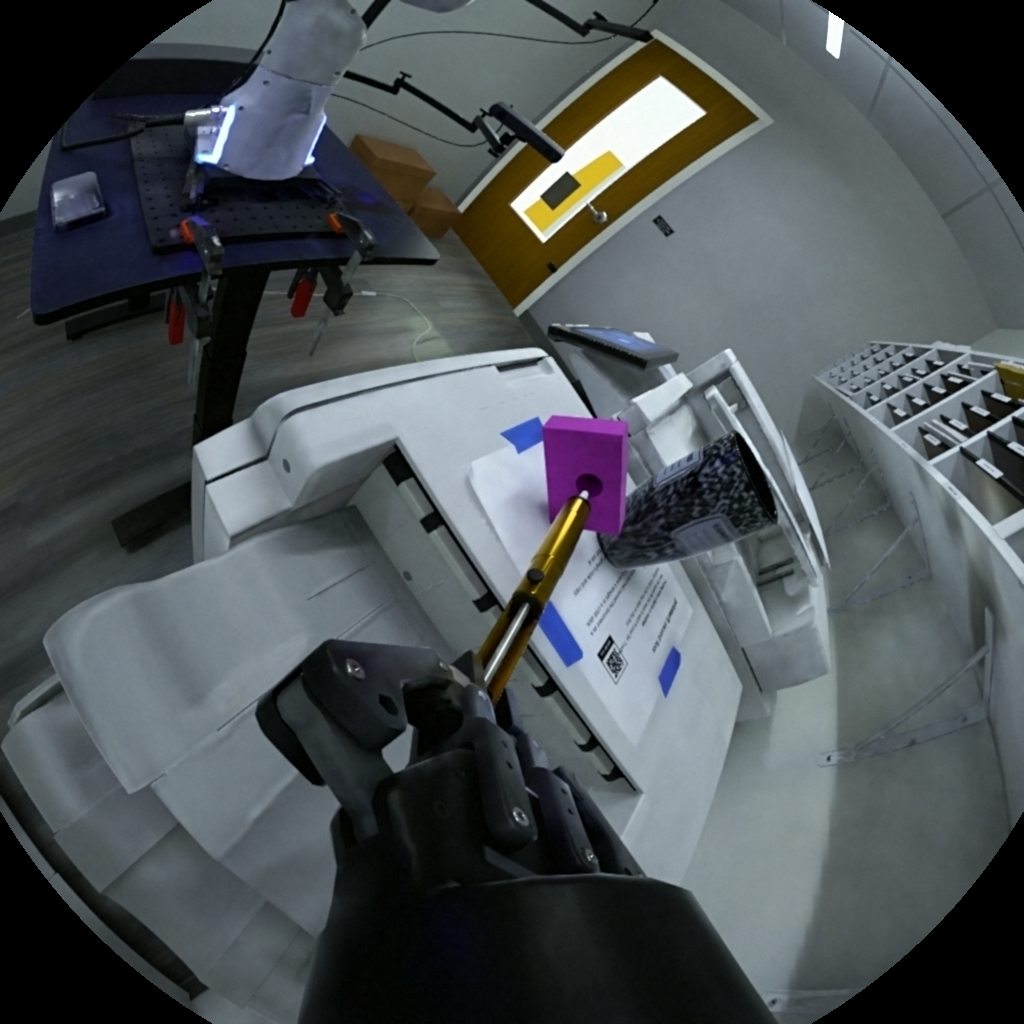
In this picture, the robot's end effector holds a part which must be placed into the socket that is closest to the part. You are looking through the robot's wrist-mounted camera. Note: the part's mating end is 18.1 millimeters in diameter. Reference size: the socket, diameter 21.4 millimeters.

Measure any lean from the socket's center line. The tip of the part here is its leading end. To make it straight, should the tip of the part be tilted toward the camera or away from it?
The tip should be tilted 6° toward the camera.

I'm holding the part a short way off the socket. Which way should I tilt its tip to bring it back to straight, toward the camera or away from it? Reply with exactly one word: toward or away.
toward

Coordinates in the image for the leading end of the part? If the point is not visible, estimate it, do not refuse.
(585, 493)

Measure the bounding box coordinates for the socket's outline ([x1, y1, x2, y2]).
[575, 473, 602, 497]

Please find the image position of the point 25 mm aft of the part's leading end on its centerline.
(576, 510)

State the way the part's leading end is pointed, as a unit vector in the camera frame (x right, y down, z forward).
[0.38, -0.49, 0.78]

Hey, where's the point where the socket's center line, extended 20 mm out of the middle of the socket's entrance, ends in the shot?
(581, 500)

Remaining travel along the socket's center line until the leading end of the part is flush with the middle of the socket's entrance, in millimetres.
11 mm

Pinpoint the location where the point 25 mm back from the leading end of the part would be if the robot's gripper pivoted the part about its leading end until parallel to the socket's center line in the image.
(575, 513)

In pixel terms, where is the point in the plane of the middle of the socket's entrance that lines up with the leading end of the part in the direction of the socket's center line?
(589, 485)
